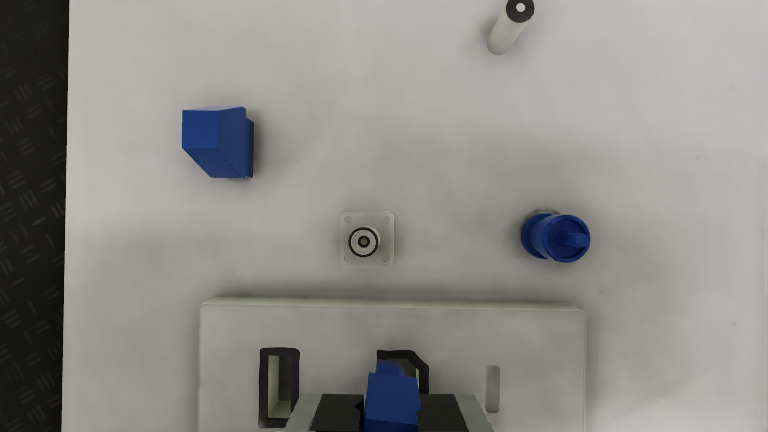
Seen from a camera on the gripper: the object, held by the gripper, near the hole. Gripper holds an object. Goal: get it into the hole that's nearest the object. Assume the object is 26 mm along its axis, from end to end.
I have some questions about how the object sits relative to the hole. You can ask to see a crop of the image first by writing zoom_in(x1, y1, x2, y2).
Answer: zoom_in(300, 252, 480, 432)
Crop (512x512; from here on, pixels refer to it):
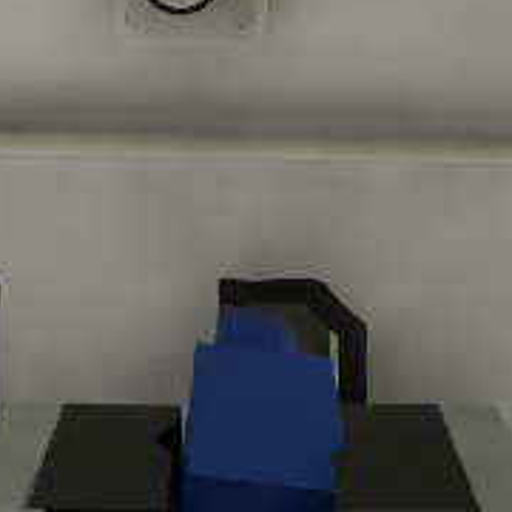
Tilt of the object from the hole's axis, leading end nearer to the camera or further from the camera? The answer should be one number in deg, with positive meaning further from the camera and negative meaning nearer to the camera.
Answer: -8
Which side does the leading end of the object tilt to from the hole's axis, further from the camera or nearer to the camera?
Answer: nearer
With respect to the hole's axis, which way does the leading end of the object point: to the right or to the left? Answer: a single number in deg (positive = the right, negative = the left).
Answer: -1
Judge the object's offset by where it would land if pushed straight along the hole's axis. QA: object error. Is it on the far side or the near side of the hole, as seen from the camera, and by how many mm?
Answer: Near side, 4 mm
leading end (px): [248, 386]
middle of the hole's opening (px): [290, 390]
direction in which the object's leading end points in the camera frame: [0.00, -0.13, 0.99]
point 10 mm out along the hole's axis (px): [294, 444]
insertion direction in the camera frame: [0.02, 0.01, 1.00]
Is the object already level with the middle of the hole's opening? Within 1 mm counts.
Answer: no
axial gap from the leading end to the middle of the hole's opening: 7 mm
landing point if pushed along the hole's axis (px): [249, 354]
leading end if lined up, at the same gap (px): [293, 426]
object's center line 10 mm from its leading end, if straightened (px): [247, 443]
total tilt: 8°
